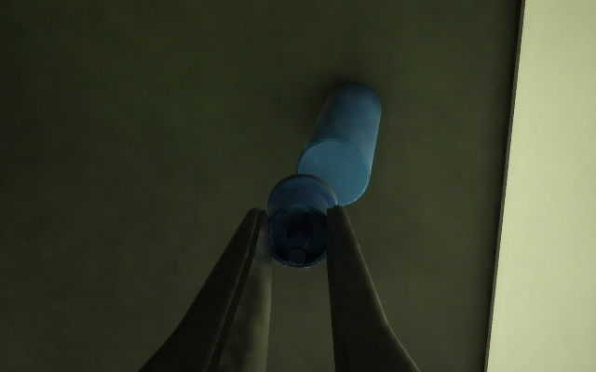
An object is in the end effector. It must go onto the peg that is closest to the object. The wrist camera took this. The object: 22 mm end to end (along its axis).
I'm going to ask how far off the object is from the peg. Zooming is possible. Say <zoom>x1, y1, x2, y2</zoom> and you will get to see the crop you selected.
<zoom>180, 50, 410, 280</zoom>
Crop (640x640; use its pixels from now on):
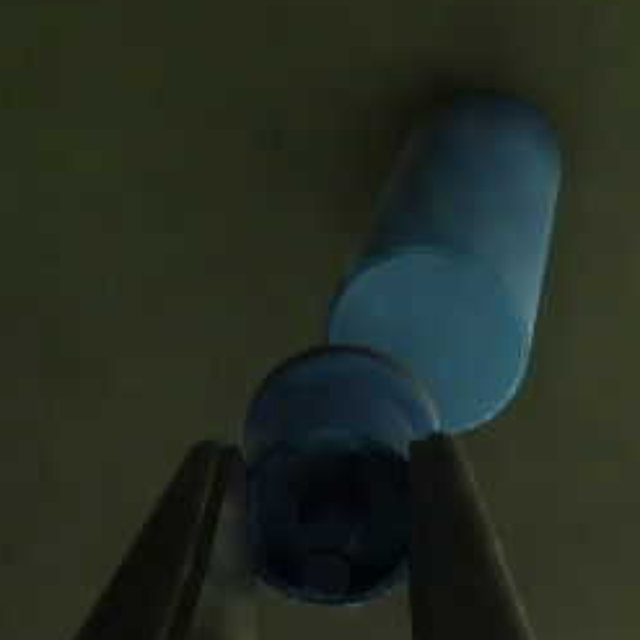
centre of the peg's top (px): [424, 345]
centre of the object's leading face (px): [341, 432]
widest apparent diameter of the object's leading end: 194 px
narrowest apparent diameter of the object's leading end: 177 px
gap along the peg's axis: 9 mm
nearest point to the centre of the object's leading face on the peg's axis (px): [410, 391]
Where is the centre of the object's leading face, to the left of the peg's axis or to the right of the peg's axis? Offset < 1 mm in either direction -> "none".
left
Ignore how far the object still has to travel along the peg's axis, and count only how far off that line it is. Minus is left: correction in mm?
4 mm
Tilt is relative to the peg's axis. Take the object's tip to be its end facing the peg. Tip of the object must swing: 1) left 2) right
2
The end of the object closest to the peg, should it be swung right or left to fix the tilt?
It should be swung right.
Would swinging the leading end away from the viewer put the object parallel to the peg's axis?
no
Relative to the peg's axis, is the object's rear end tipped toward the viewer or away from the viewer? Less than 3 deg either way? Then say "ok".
toward
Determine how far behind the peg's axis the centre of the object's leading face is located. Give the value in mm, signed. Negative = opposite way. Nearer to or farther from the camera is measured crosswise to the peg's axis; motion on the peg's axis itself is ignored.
5
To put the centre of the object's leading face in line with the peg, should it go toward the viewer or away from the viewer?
toward
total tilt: 7 deg
